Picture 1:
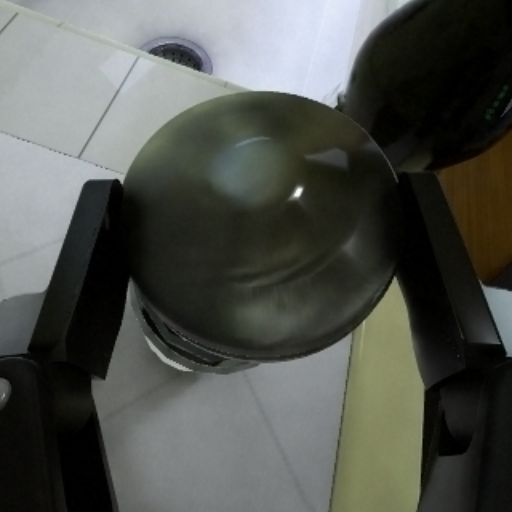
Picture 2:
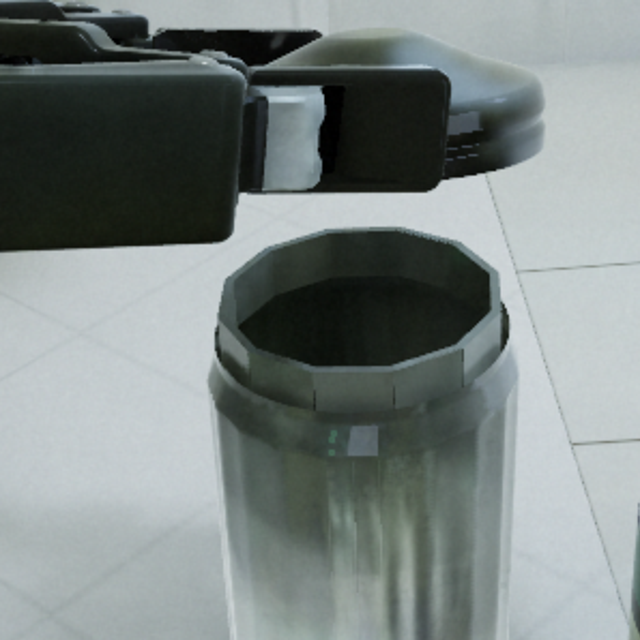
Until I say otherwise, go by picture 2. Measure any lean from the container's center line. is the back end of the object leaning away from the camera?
yes

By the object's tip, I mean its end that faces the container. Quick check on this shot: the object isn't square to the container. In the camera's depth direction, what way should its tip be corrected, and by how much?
Away from the camera, 15°

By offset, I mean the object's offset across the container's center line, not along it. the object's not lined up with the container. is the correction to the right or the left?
to the left

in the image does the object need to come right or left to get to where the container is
left

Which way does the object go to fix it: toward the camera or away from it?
Away from the camera, 1 mm.
